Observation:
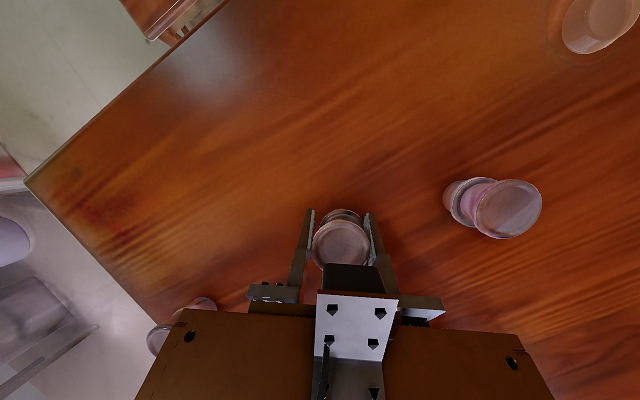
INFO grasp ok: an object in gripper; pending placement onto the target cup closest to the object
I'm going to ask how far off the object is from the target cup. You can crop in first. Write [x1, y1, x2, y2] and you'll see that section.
[280, 170, 400, 290]
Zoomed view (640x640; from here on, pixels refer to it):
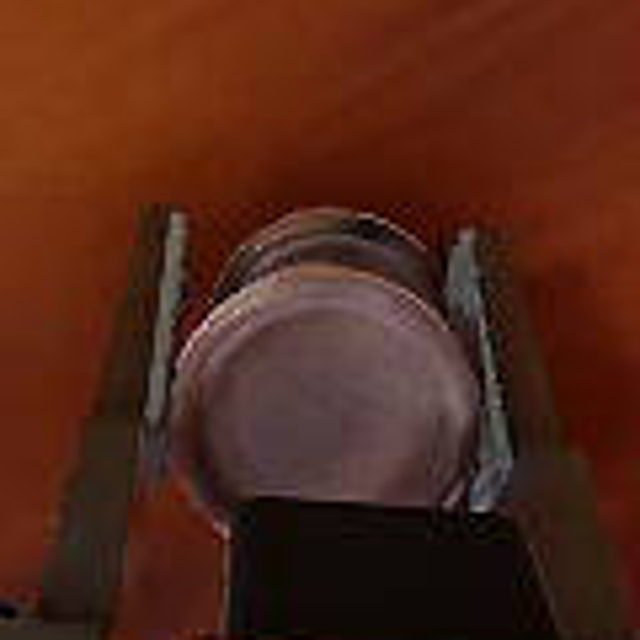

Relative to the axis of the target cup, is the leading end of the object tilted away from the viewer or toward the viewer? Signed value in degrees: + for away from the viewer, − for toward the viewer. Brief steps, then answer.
If it were straight, the object would be seen about 25° from end-on
It's seen about 22° from end-on
Its tail end leans 25 - 22 = 3° toward the viewer, so its leading end points away from the viewer
Answer: 3

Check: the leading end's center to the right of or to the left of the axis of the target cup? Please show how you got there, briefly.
Leading end at [312, 354], target cup at [332, 340]
Gap along the axis ≈ 5.2 mm
Pushed straight on, it lands at [311, 341]
Its miss has a component of 21.6 px to the left
Scale that way ≈ 6.24 px/mm
Offset = 21.6 / 6.24 = 3.5 mm
Answer: Left

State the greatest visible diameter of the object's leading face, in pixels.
194

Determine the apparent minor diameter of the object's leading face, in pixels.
182

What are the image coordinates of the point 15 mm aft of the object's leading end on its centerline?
[319, 394]

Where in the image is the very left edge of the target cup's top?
[205, 354]

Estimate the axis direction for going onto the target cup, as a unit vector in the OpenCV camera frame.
[0.05, -0.23, 0.97]

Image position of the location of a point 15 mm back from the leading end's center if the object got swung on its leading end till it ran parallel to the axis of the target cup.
[317, 400]

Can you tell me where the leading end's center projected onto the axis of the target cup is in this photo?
[335, 353]

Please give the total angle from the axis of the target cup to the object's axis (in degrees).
3
